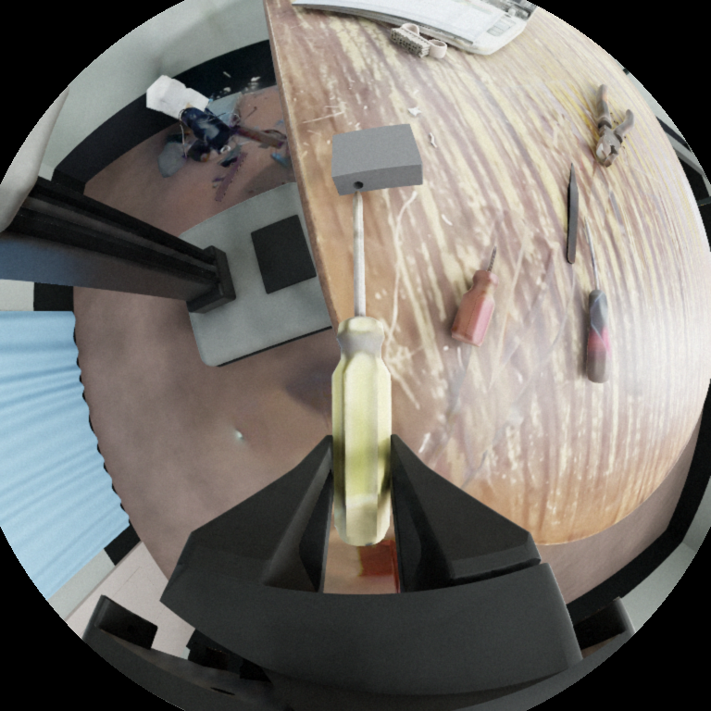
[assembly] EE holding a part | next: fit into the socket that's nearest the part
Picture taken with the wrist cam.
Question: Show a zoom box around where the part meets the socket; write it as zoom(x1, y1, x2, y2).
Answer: zoom(300, 140, 400, 240)
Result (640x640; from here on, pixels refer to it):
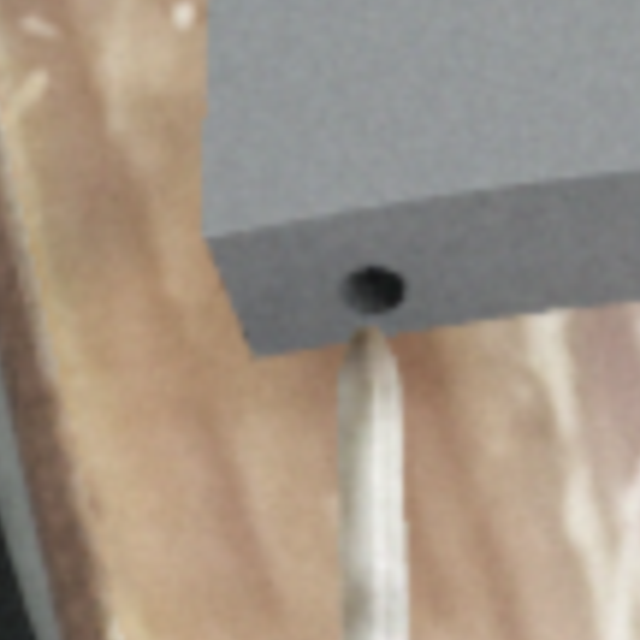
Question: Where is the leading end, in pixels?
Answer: (367, 329)
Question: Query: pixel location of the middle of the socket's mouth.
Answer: (371, 290)
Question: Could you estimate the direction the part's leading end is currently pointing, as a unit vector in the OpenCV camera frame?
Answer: [-0.01, -0.99, 0.12]
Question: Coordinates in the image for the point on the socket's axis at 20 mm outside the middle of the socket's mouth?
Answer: (382, 460)
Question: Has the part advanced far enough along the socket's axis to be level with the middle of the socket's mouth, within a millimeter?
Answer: No
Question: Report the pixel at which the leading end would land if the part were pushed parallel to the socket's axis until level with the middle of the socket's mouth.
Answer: (364, 277)
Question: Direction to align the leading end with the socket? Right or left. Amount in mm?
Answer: Right, 0.6 mm
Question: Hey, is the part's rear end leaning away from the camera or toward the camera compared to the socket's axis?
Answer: Away
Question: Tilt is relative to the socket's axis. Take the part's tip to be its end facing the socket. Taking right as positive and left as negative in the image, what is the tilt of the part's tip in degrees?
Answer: 1.7°
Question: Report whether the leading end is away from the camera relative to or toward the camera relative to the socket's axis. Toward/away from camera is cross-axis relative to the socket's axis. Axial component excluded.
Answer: Toward
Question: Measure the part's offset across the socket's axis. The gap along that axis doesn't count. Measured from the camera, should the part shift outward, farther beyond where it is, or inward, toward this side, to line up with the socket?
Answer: Outward
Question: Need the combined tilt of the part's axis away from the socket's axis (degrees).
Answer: 4.4°
